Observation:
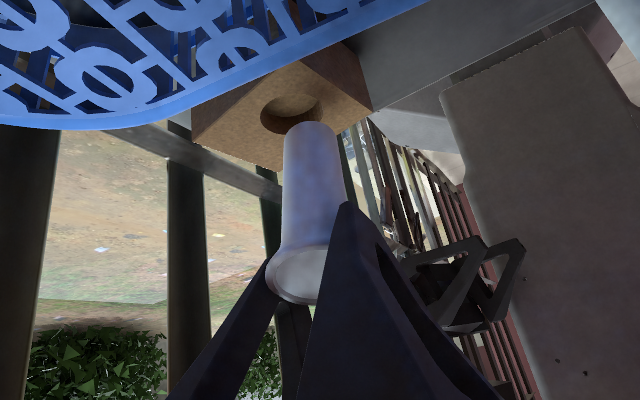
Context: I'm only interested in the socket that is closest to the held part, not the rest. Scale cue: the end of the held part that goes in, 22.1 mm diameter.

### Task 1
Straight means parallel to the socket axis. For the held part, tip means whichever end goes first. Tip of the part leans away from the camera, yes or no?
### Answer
Yes

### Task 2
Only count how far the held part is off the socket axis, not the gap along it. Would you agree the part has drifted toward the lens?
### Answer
Yes

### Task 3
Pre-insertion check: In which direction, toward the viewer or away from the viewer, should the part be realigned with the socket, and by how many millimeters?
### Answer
Away from the viewer, 2.4 mm

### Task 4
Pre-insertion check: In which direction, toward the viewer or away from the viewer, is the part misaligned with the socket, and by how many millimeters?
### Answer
Toward the viewer, 2.4 mm

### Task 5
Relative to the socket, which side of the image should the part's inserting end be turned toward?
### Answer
Left

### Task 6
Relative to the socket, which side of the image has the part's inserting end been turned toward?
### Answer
Right

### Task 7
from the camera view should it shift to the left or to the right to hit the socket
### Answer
to the left

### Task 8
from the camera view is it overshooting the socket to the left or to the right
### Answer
to the right

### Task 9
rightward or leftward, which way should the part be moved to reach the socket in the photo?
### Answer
leftward
